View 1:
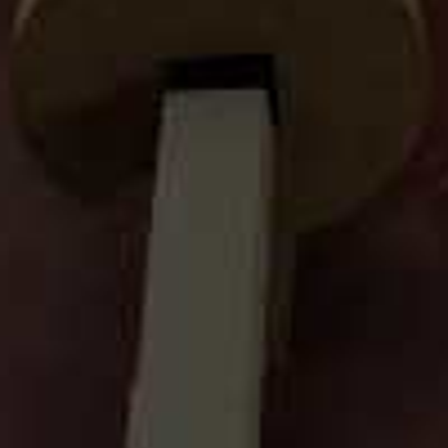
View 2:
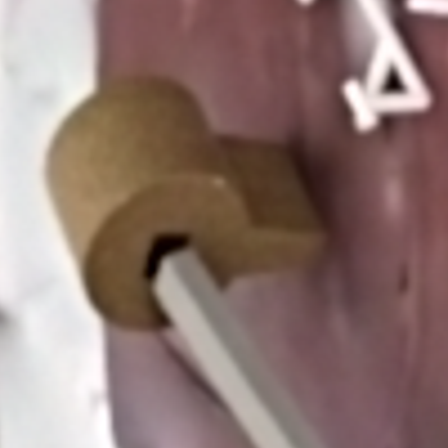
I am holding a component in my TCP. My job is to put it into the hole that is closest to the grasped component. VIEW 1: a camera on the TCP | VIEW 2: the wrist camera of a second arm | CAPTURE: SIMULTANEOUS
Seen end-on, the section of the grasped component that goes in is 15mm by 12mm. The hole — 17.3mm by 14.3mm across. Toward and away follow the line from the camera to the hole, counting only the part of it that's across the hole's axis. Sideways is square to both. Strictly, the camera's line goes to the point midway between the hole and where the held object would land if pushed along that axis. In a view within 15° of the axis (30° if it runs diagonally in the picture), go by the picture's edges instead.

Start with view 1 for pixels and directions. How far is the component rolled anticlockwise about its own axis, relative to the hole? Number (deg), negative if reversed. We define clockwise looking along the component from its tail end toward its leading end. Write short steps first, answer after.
Across its leading end, its midline runs from [170, 115] to [270, 111]
Matched to the hole, that would run from [169, 114] to [270, 112]
So it's rolled about 2° anticlockwise
Answer: 2
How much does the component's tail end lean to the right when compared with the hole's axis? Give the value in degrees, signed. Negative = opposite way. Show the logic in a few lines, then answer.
Leading end at [220, 113]
50 mm back along its center line: [198, 411]
If it were straight, that would be at [217, 355]
The difference has a component of 19.2 px to the left
At about 7.8 px/mm, that's 19.2 / 7.8 = 2.5 mm
Its tail end leans asin(2.5 / 50) = 3° that way, so its leading end points to the right
Answer: -3
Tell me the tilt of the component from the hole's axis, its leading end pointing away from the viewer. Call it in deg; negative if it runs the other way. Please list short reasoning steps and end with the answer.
If it were straight, the component would be seen about 37° from end-on
It's seen about 51° from end-on
Its tail end leans 51 - 37 = 14° away from the viewer, so its leading end points toward the viewer
Answer: -14
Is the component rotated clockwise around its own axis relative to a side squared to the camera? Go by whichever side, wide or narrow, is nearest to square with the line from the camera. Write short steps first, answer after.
Across its leading end, its midline runs from [170, 115] to [270, 111]
Square to the camera, that would run from [169, 110] to [270, 117]
So it's rolled about 10° anticlockwise
Answer: no
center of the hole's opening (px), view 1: [218, 94]
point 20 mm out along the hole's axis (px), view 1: [217, 177]
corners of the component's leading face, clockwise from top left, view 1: [163, 90], [266, 86], [274, 136], [176, 140]
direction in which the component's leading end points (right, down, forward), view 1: [0.02, -0.93, 0.38]
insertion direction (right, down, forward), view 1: [-0.04, -0.80, 0.59]
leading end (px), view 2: [172, 268]
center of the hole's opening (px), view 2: [167, 255]
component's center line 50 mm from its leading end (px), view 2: [257, 398]
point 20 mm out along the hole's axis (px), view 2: [188, 305]
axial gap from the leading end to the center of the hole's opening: 5.3 mm
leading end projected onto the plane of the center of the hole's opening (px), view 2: [166, 255]
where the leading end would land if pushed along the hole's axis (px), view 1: [220, 93]
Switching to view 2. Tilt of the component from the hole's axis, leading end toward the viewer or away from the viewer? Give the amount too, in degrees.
toward, 12 deg
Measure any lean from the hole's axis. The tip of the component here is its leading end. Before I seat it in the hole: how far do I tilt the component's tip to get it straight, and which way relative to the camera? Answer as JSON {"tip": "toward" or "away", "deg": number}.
{"tip": "away", "deg": 12}
